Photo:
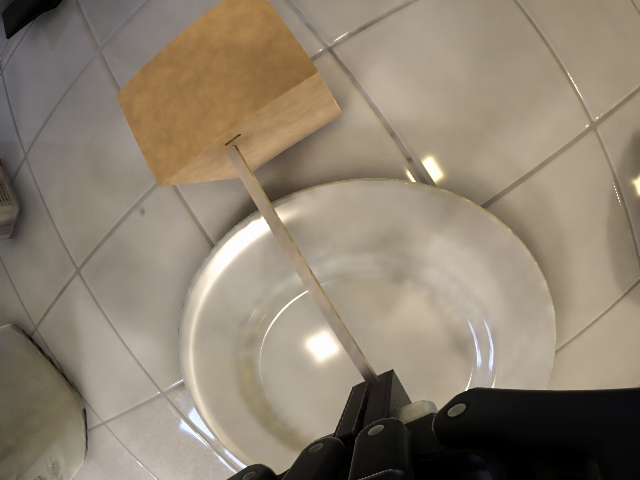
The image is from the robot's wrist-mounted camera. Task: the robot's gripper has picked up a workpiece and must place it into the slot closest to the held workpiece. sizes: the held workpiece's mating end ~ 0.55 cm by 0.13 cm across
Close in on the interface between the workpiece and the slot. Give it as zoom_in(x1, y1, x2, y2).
zoom_in(180, 110, 290, 220)
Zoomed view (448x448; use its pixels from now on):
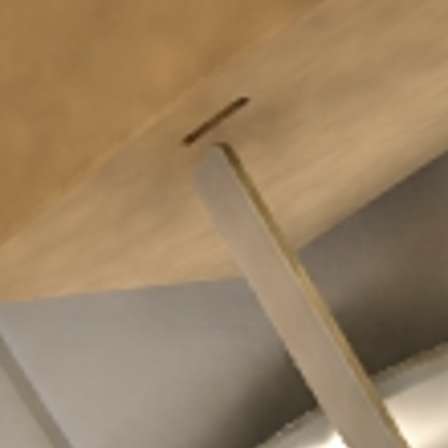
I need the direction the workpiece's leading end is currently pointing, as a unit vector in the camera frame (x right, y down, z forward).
[-0.52, -0.86, 0.01]
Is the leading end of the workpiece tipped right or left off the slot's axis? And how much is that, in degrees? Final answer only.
0 degrees
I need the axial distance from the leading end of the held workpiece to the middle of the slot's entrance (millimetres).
0.9 mm
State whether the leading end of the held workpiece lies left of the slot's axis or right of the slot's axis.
Left
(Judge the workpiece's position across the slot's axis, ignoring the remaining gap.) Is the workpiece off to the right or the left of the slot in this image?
The left
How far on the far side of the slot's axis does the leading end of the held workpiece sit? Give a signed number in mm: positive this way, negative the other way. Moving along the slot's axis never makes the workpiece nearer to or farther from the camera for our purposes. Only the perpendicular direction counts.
+5.2
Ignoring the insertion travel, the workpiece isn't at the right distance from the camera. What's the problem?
It's too far from the camera.
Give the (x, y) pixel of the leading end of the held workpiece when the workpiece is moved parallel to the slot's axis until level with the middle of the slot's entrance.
x=202, y=149
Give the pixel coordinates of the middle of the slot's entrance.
x=213, y=122
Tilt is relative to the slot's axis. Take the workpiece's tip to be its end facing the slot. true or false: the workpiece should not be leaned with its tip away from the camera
true
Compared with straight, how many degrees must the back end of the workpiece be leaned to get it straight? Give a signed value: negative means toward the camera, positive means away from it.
+6°
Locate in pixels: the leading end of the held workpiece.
x=207, y=159
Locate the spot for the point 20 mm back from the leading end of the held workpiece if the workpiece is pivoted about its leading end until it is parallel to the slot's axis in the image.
x=330, y=367
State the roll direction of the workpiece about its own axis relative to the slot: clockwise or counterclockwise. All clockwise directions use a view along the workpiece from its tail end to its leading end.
Counterclockwise
